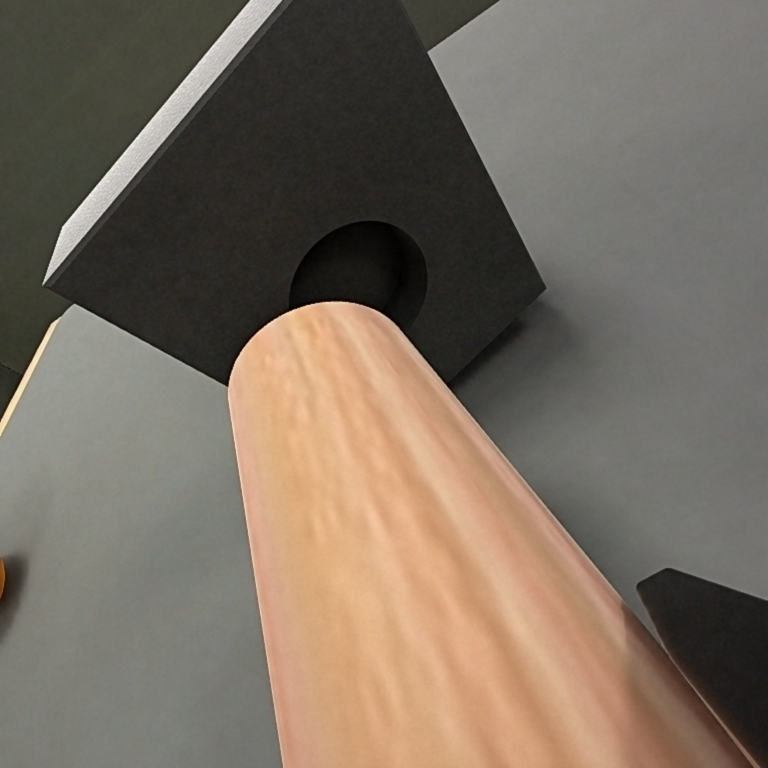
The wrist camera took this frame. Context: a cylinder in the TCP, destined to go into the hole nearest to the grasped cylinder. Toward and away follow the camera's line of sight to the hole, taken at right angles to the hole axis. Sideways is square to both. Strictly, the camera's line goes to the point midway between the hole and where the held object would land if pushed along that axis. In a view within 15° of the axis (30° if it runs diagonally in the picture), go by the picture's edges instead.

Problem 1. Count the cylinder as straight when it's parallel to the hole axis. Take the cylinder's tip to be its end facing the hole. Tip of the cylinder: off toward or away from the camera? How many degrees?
Away, 3°

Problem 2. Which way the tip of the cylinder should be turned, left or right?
It should be turned to the left.

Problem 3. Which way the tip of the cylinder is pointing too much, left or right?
It points too much to the right.

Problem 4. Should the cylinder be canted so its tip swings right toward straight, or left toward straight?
Left

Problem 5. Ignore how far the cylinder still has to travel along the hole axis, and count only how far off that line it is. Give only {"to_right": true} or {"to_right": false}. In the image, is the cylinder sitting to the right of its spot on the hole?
{"to_right": false}

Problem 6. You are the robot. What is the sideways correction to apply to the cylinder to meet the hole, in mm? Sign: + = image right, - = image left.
+21.7 mm

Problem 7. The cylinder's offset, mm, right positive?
-21.7 mm
